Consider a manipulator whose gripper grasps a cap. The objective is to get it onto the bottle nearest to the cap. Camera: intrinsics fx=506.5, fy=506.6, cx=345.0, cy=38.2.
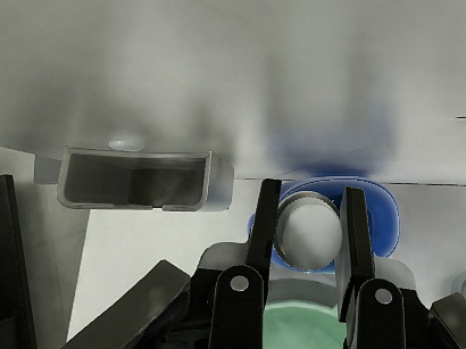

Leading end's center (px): [305, 228]
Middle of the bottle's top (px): [346, 226]
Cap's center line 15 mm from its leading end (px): [309, 232]
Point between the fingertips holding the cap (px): [309, 206]
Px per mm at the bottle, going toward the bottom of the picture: 3.0
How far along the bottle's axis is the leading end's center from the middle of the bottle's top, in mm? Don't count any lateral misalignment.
Hard to tell from nearly end-on: probably 0 to 8 mm. A side view would help.
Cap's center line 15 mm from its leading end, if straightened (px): [306, 229]
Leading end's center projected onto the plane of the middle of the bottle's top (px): [305, 228]
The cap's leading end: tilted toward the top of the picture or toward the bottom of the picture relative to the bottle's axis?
Up
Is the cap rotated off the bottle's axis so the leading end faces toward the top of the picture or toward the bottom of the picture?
Up
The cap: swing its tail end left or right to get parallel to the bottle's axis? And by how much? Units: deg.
4° left
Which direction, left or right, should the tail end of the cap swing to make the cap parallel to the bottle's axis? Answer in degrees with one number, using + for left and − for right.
4
